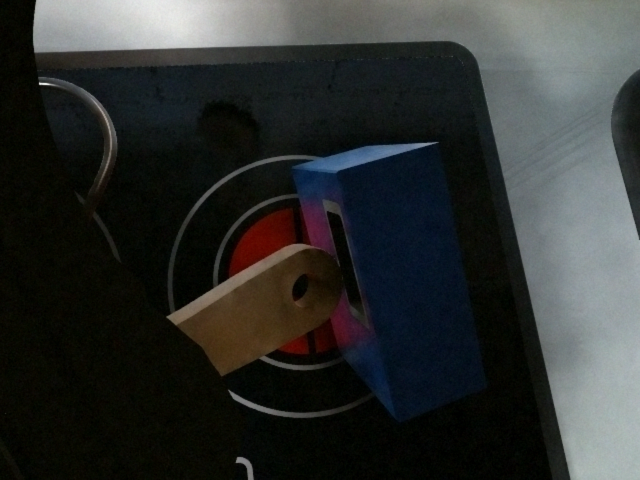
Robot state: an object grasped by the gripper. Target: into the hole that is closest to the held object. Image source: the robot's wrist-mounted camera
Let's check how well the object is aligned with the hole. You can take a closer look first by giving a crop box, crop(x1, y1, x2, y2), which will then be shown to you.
crop(170, 100, 440, 370)
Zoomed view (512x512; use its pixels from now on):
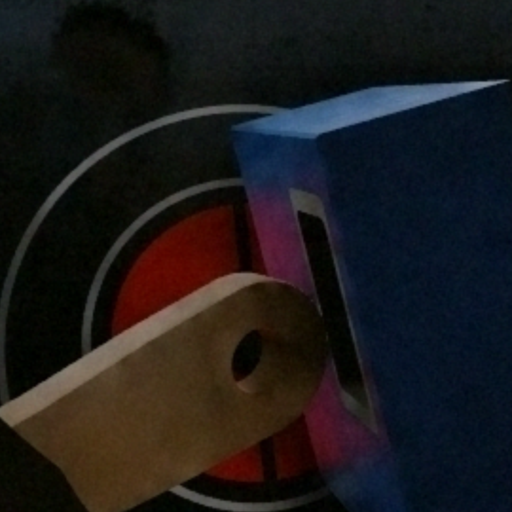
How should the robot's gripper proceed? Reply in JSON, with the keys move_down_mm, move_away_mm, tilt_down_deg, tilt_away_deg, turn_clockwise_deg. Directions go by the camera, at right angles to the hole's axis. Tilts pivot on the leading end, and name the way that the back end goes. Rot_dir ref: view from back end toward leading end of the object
{"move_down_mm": -0.7, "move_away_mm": -2.5, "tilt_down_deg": -9, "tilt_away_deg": 16, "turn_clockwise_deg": -6}
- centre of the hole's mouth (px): (332, 308)
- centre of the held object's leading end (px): (311, 320)
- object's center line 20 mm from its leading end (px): (187, 388)
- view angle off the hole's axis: 76 degrees
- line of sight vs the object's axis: 62 degrees
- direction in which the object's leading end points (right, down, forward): [0.78, -0.40, 0.48]
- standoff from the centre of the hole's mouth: 0.0027 m
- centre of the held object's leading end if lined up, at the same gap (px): (313, 314)
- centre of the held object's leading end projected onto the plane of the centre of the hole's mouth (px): (329, 314)
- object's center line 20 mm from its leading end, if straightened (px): (168, 367)
